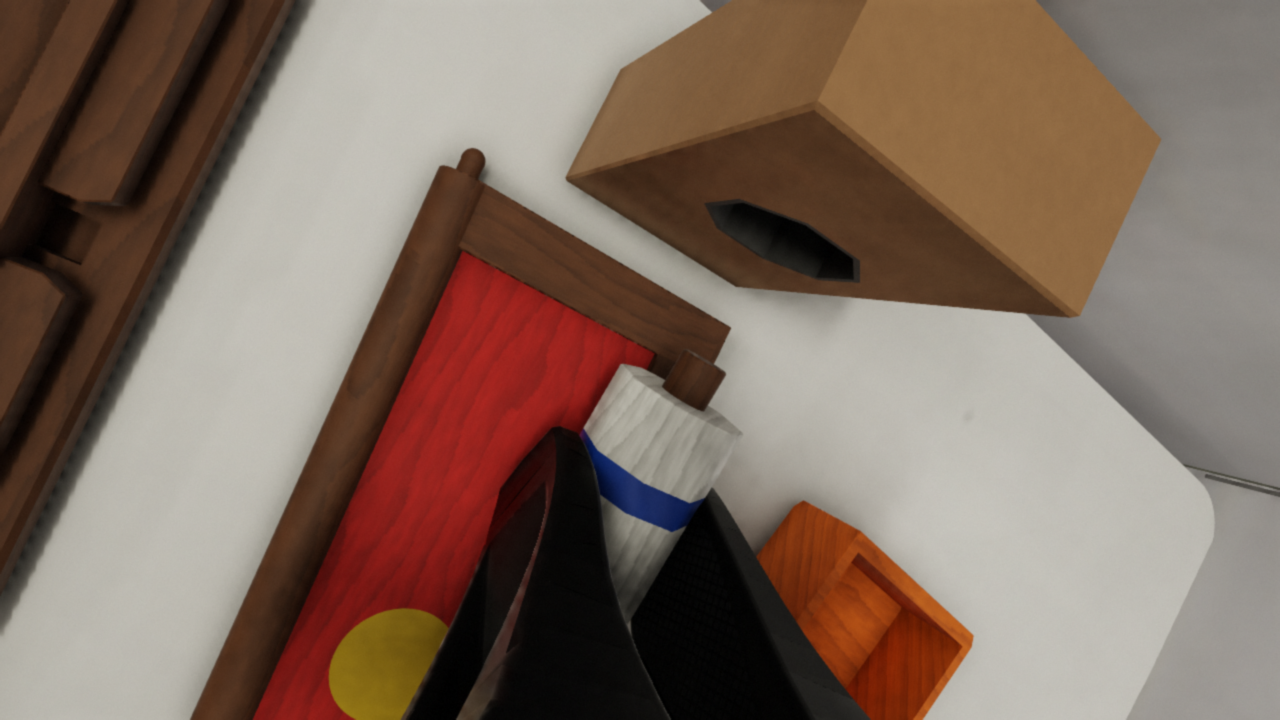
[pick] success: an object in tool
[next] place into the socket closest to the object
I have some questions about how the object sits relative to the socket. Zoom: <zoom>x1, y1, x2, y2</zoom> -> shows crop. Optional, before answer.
<zoom>400, 70, 1000, 670</zoom>
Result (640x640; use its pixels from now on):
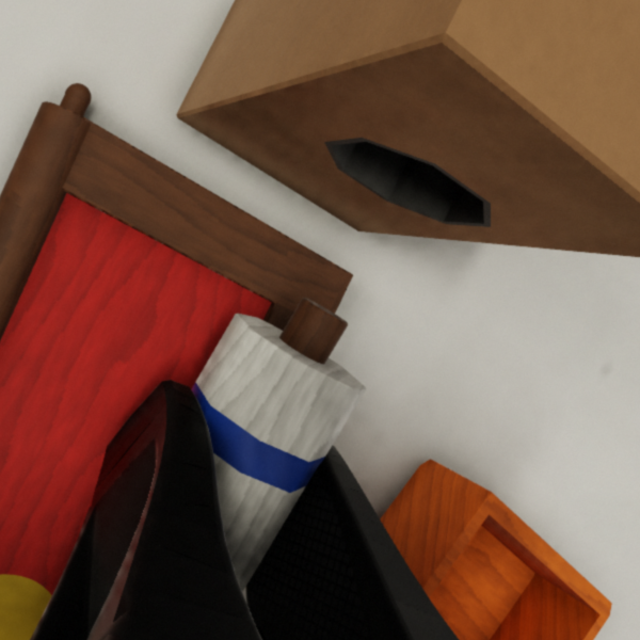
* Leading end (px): (326, 310)
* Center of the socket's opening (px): (407, 184)
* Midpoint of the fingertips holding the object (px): (227, 449)
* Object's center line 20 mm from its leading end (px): (266, 409)
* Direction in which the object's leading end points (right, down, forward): [0.50, -0.86, -0.11]
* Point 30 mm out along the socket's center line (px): (328, 346)
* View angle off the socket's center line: 74°
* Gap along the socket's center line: 24.5 mm
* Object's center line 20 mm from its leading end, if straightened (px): (273, 416)
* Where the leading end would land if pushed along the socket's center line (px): (388, 182)
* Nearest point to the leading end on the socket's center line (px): (343, 316)
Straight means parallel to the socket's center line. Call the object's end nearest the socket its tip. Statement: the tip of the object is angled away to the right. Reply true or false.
true
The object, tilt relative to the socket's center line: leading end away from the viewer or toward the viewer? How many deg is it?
9° toward
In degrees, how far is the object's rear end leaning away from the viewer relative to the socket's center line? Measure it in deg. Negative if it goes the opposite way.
9
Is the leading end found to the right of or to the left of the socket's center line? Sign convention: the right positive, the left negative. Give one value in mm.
-3.0
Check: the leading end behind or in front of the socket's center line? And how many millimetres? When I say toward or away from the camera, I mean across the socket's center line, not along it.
3.5 mm behind
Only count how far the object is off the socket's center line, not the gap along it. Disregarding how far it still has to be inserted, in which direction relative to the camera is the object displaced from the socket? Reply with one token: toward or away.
away
